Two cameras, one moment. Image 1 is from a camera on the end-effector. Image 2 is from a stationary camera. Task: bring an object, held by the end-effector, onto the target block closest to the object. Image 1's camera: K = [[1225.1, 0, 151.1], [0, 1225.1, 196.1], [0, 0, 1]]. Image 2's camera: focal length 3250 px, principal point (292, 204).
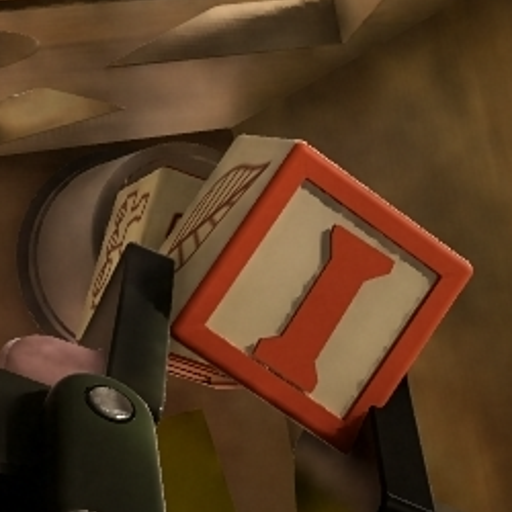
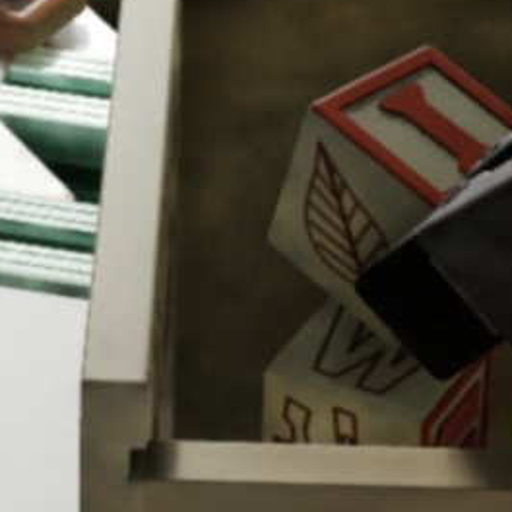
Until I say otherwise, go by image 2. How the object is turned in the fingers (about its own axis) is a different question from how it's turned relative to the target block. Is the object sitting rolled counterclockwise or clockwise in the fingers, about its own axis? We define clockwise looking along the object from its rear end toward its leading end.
clockwise
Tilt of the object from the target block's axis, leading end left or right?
left
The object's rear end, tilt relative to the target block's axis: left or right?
right
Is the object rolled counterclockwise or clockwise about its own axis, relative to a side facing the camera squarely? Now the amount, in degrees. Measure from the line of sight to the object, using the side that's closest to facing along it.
30 degrees clockwise
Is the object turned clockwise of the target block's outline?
Yes.
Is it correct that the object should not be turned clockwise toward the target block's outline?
Yes
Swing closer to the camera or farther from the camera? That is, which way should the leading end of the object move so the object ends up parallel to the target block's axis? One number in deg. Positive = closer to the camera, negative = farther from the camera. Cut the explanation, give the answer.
7
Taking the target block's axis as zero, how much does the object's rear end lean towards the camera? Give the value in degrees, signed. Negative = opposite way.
7
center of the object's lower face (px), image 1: (261, 269)
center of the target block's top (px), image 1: (222, 276)
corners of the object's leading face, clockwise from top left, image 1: (238, 131), (392, 242), (283, 404), (124, 296)
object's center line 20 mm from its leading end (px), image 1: (301, 289)
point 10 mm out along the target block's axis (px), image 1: (244, 271)
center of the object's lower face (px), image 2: (388, 261)
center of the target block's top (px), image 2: (381, 348)
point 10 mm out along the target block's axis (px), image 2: (384, 299)
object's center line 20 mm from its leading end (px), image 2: (419, 172)
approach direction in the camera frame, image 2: [-0.04, 0.83, 0.55]
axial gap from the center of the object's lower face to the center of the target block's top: 0.018 m
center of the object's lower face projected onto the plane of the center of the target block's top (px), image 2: (382, 349)
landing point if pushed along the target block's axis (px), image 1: (221, 278)
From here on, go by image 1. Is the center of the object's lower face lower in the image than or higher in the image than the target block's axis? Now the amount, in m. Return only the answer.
0.000 m
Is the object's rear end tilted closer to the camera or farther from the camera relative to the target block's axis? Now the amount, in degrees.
8 degrees closer
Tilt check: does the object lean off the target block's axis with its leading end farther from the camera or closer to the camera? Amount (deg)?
8 degrees farther
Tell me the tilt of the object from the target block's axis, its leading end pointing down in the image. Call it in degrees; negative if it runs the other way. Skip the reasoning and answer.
-11
